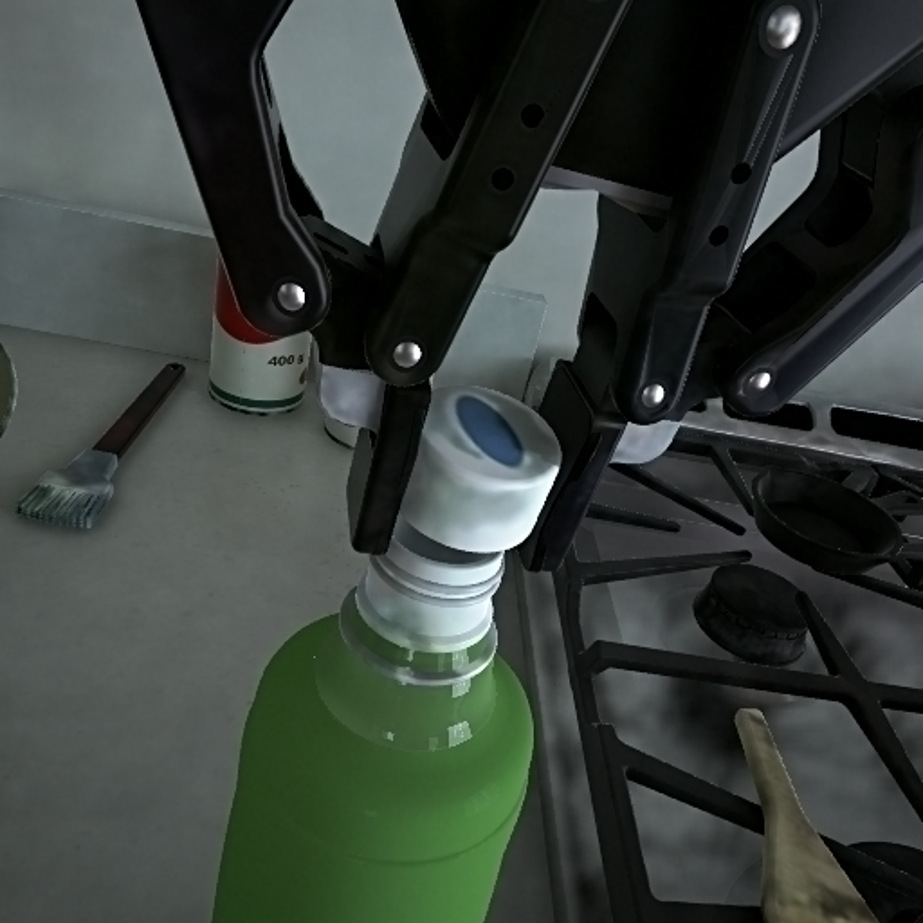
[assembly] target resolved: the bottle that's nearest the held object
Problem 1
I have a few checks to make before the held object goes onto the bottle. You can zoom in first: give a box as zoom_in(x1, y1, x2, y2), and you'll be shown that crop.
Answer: zoom_in(260, 320, 570, 630)
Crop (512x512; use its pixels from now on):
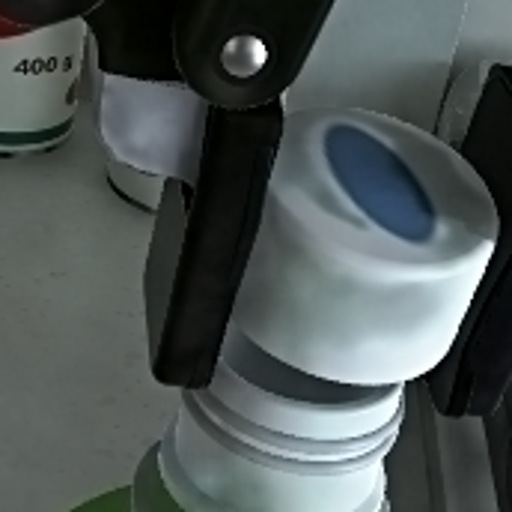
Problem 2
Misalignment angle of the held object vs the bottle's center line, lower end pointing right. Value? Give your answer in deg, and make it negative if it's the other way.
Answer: -6
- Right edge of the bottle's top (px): (408, 369)
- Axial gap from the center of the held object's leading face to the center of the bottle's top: 6.7 mm
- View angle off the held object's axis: 51 degrees
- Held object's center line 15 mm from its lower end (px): (373, 194)
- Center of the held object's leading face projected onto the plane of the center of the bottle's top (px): (323, 338)
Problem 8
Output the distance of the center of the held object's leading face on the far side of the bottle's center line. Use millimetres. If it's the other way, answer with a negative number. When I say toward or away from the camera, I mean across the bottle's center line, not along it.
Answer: 2.2
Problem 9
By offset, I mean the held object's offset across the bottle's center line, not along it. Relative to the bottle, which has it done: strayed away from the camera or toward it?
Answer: away
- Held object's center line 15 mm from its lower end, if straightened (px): (362, 181)
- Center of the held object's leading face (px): (334, 292)
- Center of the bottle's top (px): (303, 344)
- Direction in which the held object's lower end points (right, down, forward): [-0.28, 0.75, 0.60]
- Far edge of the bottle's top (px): (317, 289)
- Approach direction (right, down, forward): [-0.21, 0.85, 0.48]
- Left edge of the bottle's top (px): (197, 318)
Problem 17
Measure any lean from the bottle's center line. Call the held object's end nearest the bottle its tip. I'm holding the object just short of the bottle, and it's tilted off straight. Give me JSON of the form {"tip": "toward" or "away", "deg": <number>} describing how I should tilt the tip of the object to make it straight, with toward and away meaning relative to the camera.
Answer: {"tip": "toward", "deg": 8}
